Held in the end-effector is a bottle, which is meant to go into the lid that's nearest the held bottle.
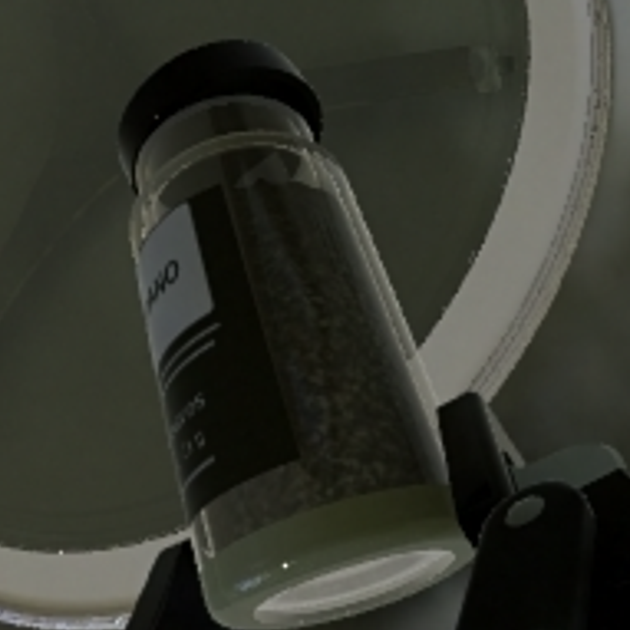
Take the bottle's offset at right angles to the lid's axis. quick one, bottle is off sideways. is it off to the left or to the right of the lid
to the left
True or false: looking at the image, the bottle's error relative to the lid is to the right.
False
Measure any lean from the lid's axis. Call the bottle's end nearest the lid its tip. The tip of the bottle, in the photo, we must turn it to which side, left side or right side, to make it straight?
left
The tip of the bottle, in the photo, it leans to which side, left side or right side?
right
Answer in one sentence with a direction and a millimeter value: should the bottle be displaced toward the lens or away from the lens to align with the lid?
It should be displaced 4.4 mm away from the lens.
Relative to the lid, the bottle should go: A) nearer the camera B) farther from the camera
B
